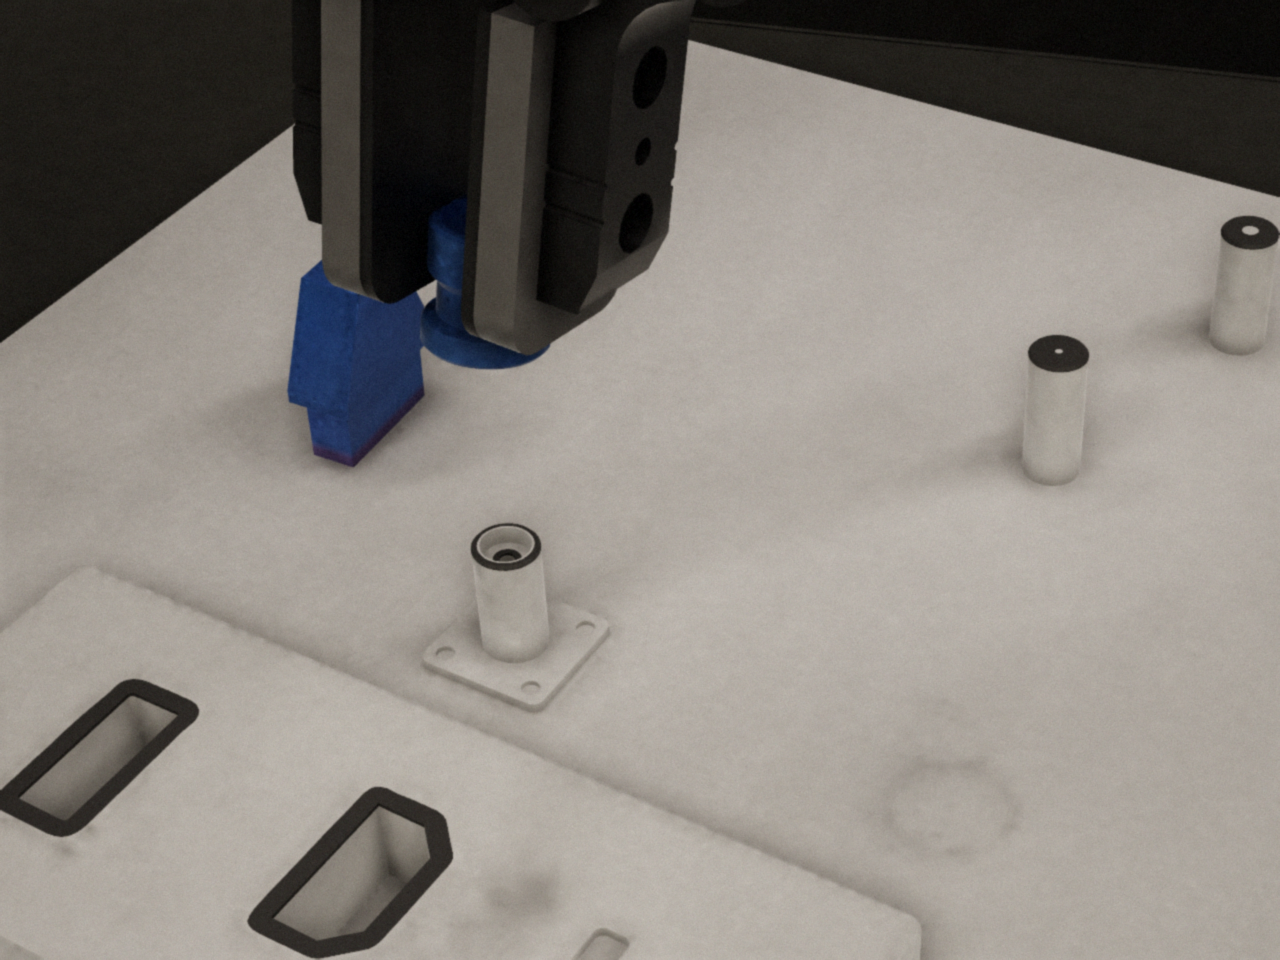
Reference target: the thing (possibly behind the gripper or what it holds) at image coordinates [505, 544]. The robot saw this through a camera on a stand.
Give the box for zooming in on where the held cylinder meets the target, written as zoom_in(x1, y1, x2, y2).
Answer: zoom_in(270, 160, 710, 600)
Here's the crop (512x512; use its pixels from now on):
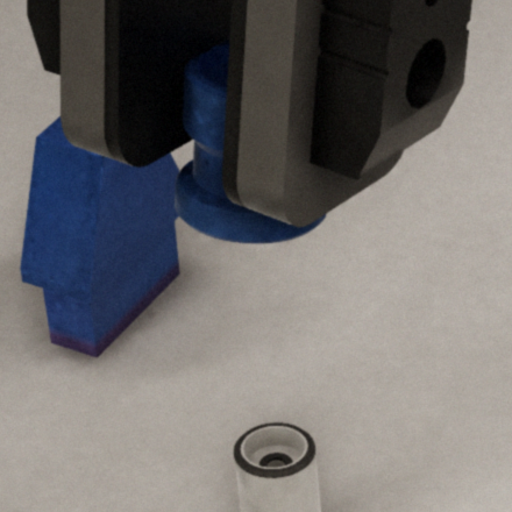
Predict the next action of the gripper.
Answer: Tilt the held cylinder's tail end 7° left and 7° towards the camera, pivoting on its leading end. Then guide it straight on.
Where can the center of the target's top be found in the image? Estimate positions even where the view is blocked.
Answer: x=273, y=447
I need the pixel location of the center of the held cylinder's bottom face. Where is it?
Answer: x=250, y=211
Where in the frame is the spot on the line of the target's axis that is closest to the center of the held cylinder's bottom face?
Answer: x=250, y=211
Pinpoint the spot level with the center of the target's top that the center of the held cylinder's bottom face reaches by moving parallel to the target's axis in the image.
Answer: x=273, y=447
